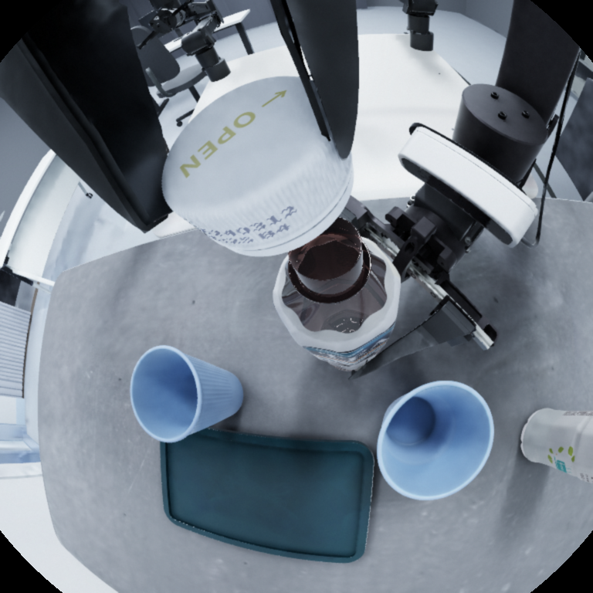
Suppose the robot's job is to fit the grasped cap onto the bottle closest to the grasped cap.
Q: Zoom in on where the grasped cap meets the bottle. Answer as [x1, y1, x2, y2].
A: [40, 0, 410, 370]
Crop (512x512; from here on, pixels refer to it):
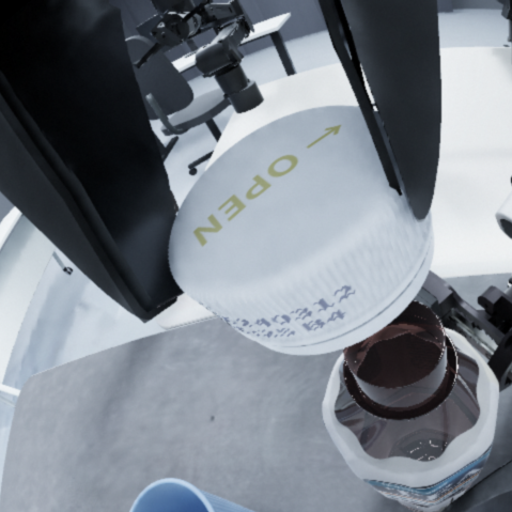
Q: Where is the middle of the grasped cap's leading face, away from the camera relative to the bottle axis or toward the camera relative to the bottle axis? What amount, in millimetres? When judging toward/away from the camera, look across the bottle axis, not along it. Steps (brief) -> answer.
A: Lower end at (324, 254), bottle at (393, 339)
Gap along the axis ≈ 38.0 mm
Pushed straight on, it lands at (376, 369)
Its miss has a component of 22.9 px toward the camera
Scale that way ≈ 3.83 px/mm
Offset = 22.9 / 3.83 = 6.0 mm
=> 6.0 mm toward
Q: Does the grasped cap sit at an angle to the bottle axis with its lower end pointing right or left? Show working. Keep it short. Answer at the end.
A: Lower end at (324, 254)
10 mm back along its center line: (290, 207)
If it were straight, that would be at (299, 200)
The difference has a component of 10.1 px left
At about 8.64 px/mm, that's 10.1 / 8.64 = 1.2 mm
Its rear end leans asin(1.2 / 10) = 7° that way, so its lower end points right
=> Right
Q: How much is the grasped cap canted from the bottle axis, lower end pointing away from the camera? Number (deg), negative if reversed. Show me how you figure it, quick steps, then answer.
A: Lower end at (324, 254)
10 mm back along its center line: (290, 207)
If it were straight, that would be at (299, 200)
The difference has a component of 3.1 px toward the camera
At about 4.59 px/mm, that's 3.1 / 4.59 = 0.7 mm
Its rear end leans asin(0.7 / 10) = 4° that way, so its lower end points away from the camera
=> 4
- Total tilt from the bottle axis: 8°
